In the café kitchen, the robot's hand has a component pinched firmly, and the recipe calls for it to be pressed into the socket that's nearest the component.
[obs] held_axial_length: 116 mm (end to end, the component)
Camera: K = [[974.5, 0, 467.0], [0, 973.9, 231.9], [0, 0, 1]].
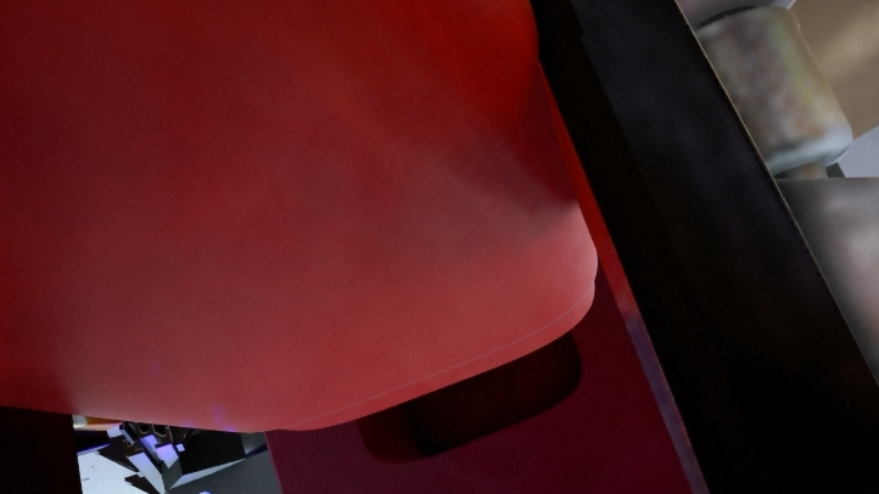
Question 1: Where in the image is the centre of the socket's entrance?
[461, 379]
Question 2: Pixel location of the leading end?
[411, 307]
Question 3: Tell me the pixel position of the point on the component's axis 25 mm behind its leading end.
[349, 261]
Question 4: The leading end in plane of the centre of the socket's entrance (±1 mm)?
No
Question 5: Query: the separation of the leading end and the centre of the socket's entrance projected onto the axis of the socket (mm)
65.0
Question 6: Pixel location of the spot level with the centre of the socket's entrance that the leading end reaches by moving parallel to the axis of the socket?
[536, 349]
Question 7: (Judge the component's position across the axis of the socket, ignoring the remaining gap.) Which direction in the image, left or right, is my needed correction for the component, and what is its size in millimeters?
Left, 13.6 mm
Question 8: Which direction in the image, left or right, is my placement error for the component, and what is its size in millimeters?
Right, 13.6 mm
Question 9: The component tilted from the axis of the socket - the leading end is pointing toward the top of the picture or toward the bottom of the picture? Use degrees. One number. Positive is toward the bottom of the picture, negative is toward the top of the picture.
2
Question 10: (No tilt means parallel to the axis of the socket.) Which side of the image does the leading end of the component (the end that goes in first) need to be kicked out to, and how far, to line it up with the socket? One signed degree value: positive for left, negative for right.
-7°
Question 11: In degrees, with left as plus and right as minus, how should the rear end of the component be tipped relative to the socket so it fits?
+7°
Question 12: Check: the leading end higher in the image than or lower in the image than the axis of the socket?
Higher
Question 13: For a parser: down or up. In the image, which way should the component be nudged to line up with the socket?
down
